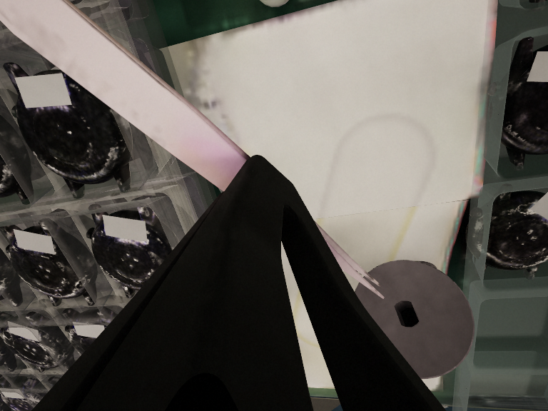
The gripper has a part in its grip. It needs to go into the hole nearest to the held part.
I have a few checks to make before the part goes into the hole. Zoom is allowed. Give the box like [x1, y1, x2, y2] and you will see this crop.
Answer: [330, 240, 450, 360]
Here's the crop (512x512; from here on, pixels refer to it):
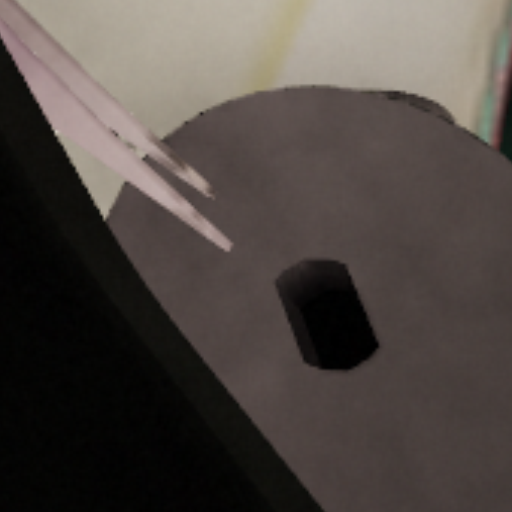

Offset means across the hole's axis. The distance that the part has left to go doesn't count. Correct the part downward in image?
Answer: Yes

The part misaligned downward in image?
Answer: No

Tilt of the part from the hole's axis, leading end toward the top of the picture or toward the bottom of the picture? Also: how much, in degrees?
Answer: Down, 13°

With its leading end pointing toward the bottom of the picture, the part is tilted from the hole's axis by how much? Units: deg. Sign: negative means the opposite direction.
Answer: 13

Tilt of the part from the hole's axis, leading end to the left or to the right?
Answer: Right

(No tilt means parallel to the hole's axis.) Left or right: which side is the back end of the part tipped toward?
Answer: Left
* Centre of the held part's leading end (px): [219, 219]
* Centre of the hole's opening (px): [325, 313]

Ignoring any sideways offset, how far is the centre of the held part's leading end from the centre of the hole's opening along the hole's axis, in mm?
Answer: Hard to tell when looking along the axis: roughly 10 to 24 mm. A look from the side would help.
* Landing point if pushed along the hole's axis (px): [250, 253]
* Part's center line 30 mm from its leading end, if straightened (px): [136, 128]
